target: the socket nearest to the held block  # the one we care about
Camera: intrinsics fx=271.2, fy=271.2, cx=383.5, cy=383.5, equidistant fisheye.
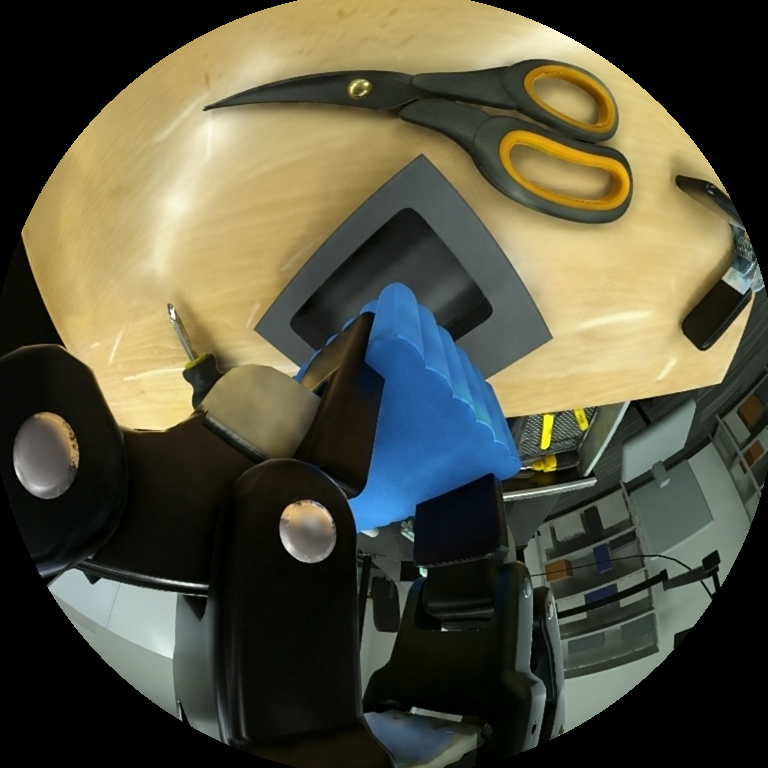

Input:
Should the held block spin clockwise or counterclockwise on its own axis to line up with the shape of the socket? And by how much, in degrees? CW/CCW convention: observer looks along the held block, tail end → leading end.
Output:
0°

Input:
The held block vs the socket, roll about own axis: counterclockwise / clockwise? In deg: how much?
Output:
0°

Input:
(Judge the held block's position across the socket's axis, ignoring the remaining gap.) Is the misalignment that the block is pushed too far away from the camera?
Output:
Yes

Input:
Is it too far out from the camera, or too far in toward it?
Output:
Too far out from the camera, 13.7 mm.

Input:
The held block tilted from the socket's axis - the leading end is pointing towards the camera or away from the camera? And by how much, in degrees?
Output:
Away, 2°

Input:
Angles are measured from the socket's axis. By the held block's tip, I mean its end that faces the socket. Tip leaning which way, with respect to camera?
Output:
Away from the camera.

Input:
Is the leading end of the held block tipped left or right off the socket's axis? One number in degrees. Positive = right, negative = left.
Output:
-1
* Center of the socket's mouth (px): (385, 317)
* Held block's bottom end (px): (372, 401)
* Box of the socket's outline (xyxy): [283, 202, 498, 398]
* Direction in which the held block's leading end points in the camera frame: [0.06, -0.61, 0.79]
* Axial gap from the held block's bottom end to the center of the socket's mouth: 30.3 mm
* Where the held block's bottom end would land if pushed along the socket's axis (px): (381, 348)
